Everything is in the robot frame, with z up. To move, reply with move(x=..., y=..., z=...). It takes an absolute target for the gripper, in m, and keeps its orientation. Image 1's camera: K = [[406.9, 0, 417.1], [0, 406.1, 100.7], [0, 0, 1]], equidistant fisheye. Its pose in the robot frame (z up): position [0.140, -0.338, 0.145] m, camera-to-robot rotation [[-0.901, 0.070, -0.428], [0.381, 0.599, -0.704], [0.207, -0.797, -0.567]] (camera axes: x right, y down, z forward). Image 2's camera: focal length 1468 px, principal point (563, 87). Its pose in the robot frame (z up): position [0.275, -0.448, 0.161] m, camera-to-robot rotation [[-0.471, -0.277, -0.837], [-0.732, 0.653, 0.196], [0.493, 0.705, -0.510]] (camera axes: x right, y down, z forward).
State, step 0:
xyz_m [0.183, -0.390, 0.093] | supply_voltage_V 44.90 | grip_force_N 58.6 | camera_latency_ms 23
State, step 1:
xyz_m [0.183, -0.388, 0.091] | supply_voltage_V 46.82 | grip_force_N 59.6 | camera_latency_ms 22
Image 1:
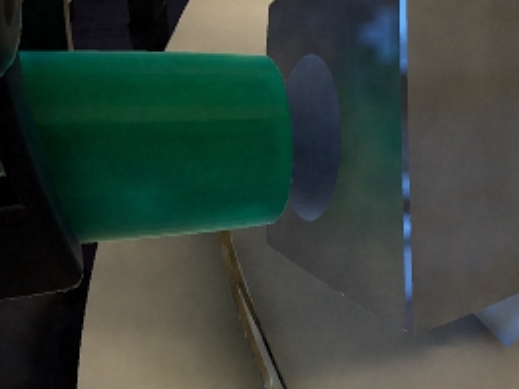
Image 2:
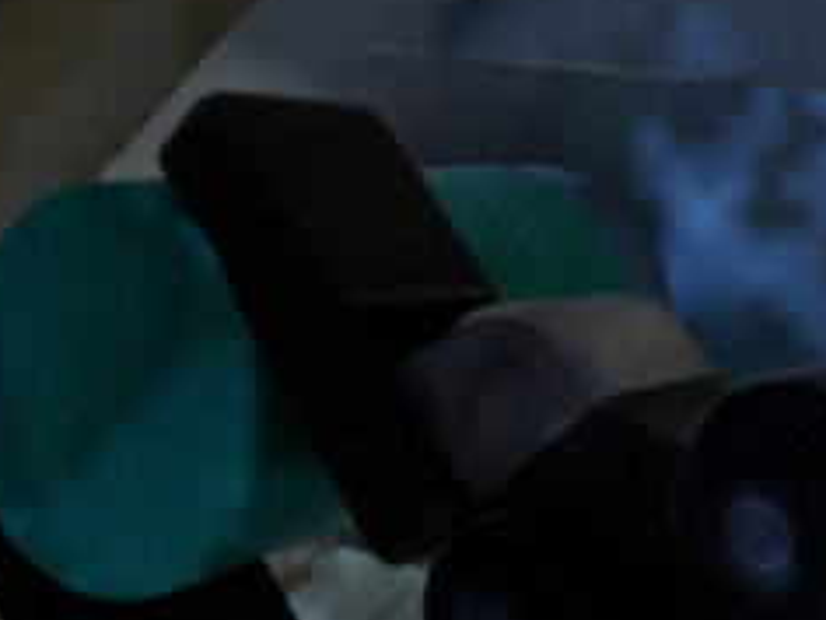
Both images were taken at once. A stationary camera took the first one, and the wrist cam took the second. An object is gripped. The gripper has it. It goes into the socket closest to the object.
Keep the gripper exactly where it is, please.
move(x=0.183, y=-0.388, z=0.091)

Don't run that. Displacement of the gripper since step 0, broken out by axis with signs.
[0.000, 0.002, -0.002]
